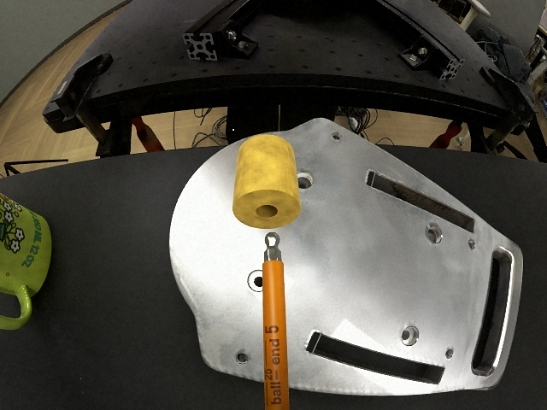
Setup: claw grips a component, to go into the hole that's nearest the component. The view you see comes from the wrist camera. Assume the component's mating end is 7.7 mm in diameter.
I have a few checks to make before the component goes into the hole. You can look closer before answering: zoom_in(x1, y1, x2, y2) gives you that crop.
zoom_in(230, 180, 350, 300)
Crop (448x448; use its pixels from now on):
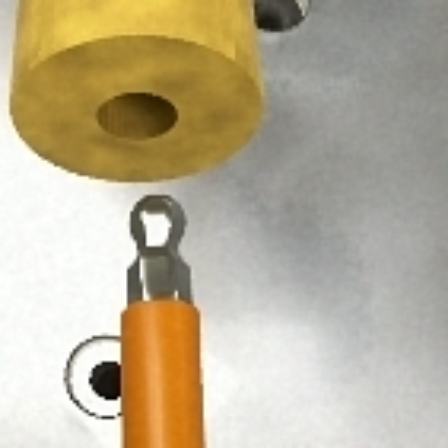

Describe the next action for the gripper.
Swing the component's rear end 5 degrees toward the viewer, pivoting on its leading end. Move the component 0.19 cm to the left. Then slide it straight in.
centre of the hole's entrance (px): (137, 117)
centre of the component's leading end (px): (156, 201)
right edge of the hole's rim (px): (177, 116)
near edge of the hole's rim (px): (136, 92)
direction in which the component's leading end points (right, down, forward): [-0.03, -0.85, 0.53]
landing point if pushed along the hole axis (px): (154, 118)
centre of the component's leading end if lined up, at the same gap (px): (138, 199)
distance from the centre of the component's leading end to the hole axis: 0.19 cm
